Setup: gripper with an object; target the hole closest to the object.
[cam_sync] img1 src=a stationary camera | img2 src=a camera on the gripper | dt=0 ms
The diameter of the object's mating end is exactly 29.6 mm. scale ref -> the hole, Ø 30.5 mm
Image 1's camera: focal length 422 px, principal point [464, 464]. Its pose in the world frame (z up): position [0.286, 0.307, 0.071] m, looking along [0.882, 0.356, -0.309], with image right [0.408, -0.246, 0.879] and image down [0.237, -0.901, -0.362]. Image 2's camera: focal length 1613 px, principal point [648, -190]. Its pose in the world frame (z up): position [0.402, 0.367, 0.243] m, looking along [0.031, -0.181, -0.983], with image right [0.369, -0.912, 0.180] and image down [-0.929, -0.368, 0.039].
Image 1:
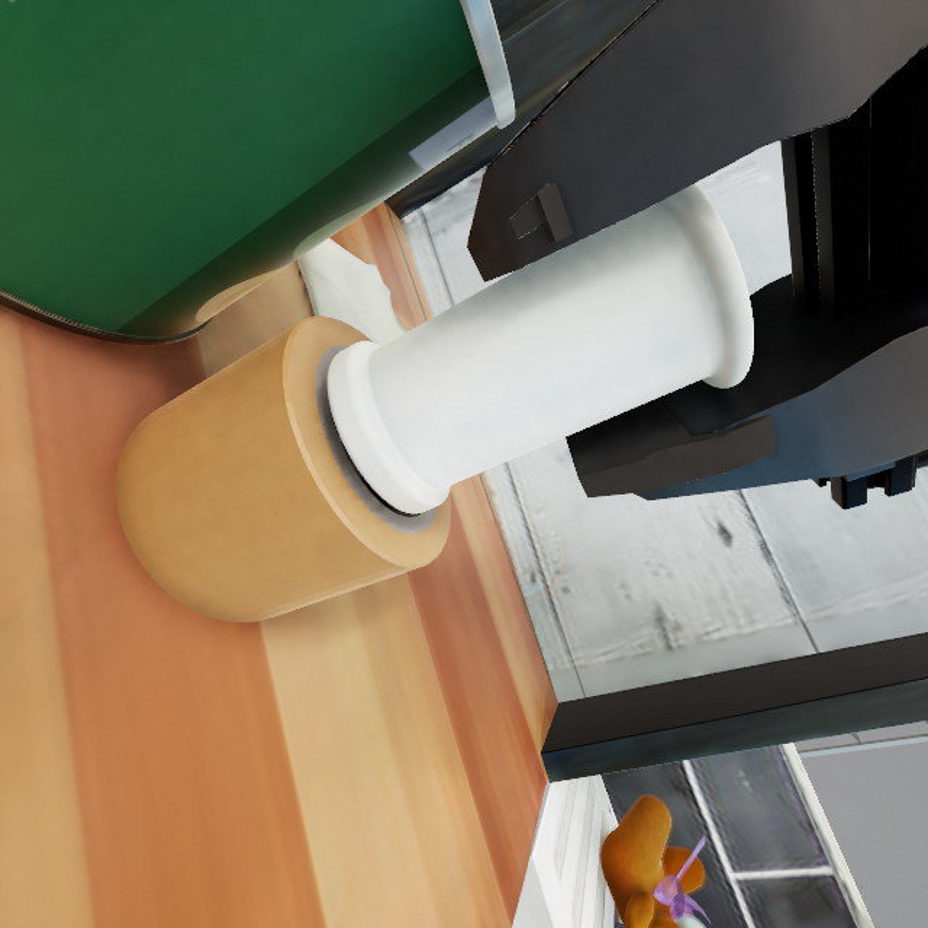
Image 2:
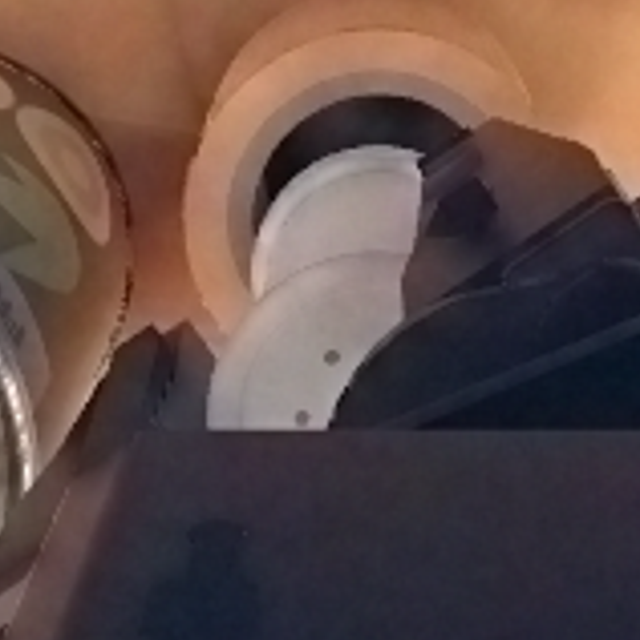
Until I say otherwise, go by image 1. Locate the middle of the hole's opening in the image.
[388, 438]
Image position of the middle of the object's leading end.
[384, 433]
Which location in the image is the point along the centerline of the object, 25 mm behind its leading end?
[519, 367]
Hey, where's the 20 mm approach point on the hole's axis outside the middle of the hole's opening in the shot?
[485, 393]
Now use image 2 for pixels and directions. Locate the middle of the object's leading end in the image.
[374, 260]
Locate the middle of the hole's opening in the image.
[375, 212]
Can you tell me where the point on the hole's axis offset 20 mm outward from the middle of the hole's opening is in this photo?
[377, 261]
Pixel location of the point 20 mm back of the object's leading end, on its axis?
[372, 310]
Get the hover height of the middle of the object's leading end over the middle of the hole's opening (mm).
2.4 mm
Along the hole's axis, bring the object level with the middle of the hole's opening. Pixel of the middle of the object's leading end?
[374, 254]
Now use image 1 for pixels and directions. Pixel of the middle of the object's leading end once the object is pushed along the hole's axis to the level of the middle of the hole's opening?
[373, 439]
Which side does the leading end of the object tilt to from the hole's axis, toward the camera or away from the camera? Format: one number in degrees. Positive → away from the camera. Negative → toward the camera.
-2
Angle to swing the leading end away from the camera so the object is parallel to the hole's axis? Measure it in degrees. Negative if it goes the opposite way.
2
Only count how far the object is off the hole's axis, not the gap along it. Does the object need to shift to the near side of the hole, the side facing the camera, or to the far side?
far
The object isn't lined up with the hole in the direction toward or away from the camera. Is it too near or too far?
Too near
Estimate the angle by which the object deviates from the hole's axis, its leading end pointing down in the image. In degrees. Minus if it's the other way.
1
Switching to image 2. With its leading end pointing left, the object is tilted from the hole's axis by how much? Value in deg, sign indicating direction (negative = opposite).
-1
